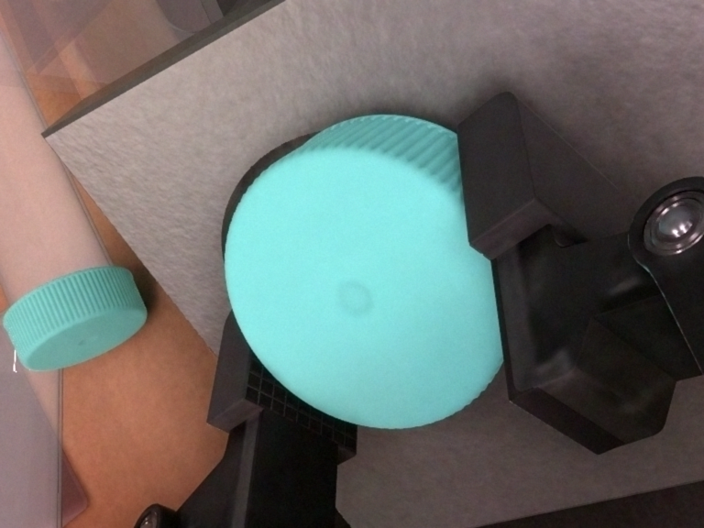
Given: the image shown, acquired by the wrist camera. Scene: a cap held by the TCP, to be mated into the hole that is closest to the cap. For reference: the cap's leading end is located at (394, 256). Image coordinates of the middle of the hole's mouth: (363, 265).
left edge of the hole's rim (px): (221, 227)
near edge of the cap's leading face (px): (436, 123)
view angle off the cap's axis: 30°
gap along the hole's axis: 7.0 mm
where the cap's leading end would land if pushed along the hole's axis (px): (401, 227)
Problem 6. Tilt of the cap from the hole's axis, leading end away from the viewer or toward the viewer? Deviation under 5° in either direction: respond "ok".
away
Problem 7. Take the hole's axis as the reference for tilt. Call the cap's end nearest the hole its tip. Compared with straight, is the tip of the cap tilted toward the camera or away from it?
The tip is tilted 7° away from the camera.
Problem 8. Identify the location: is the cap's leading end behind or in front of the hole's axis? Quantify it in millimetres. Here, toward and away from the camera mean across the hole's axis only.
in front, 7.4 mm
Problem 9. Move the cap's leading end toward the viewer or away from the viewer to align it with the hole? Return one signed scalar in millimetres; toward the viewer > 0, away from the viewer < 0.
-7.4
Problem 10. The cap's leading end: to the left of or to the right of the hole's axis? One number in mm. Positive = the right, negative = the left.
3.6
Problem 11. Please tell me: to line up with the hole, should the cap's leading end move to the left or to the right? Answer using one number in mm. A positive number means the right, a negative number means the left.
-3.6
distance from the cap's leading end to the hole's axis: 8.2 mm
